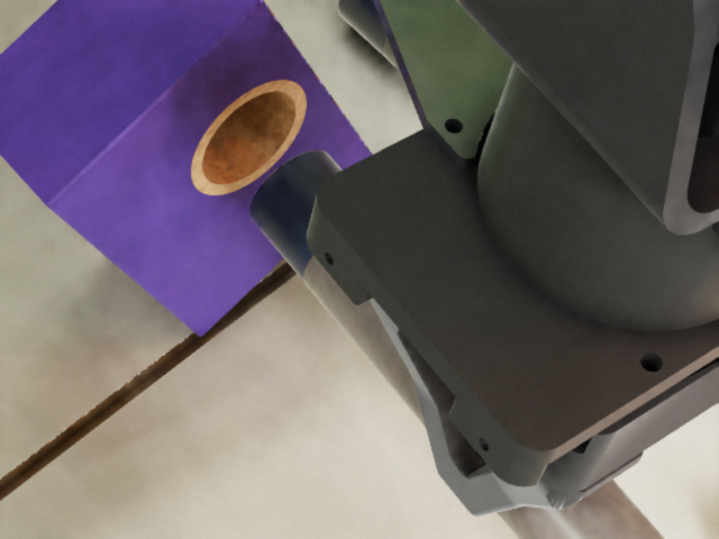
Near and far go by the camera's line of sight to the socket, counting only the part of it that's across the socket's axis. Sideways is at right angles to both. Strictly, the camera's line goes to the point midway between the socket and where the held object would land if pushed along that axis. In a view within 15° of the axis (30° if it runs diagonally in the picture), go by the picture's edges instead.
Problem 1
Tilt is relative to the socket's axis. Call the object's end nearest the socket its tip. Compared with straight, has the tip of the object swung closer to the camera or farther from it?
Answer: closer
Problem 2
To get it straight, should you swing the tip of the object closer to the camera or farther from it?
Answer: farther
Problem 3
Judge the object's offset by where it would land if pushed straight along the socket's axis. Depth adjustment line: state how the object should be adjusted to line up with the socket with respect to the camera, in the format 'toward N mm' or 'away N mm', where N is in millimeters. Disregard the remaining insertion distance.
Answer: away 2.8 mm
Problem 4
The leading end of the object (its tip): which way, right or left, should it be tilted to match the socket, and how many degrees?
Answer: Left, 4°
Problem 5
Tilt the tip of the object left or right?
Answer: Left
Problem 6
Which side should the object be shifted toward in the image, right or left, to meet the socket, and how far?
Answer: Right, 1.3 mm
